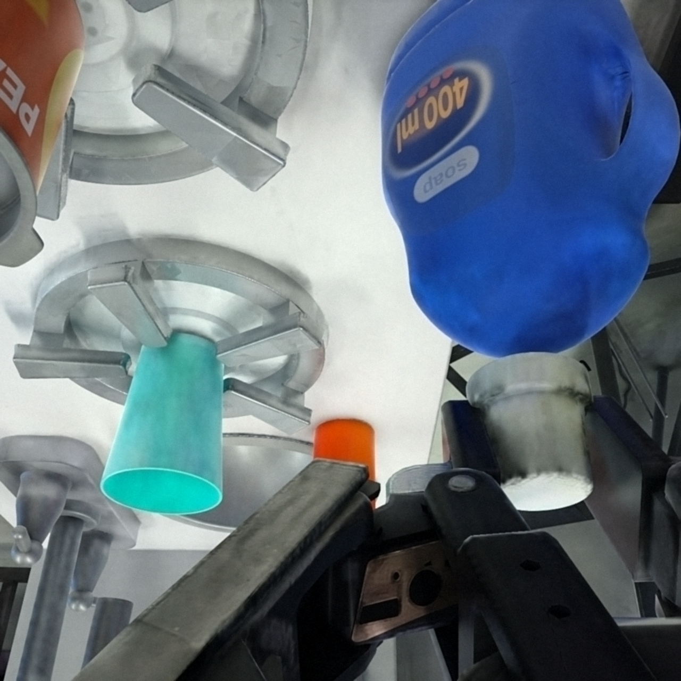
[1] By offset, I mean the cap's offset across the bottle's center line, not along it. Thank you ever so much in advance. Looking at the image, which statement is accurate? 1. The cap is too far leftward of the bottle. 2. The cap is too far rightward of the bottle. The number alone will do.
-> 1
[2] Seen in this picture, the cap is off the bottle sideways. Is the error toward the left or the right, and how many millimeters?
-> Toward the left, 5 mm
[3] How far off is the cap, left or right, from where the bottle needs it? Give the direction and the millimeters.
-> 5 mm left
